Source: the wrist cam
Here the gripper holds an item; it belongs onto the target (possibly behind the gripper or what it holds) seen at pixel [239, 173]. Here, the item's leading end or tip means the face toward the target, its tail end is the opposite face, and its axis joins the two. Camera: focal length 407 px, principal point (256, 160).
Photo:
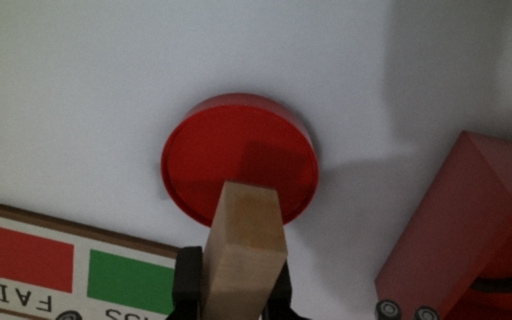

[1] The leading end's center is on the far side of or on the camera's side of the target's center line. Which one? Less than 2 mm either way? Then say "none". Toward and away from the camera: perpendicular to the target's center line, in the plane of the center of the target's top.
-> far side
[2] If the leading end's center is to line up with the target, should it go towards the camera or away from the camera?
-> towards
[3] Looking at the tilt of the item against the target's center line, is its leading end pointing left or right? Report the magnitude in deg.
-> 7.4° left
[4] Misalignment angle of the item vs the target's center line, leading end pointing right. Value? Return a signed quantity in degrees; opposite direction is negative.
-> -7.4
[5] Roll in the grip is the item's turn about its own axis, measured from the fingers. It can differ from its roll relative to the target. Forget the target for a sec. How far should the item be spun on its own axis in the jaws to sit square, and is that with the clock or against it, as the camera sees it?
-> 13.2 degrees against the clock
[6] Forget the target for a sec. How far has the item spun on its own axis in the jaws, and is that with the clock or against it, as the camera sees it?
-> 13.2 degrees with the clock
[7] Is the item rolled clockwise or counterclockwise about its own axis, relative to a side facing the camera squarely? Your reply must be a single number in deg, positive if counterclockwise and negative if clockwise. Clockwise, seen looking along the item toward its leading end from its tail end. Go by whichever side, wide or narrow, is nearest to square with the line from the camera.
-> -15.7
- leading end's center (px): (233, 232)
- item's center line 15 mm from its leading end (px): (234, 265)
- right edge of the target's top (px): (312, 185)
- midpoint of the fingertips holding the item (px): (231, 256)
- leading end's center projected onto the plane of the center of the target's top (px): (241, 182)
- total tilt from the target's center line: 7.6°
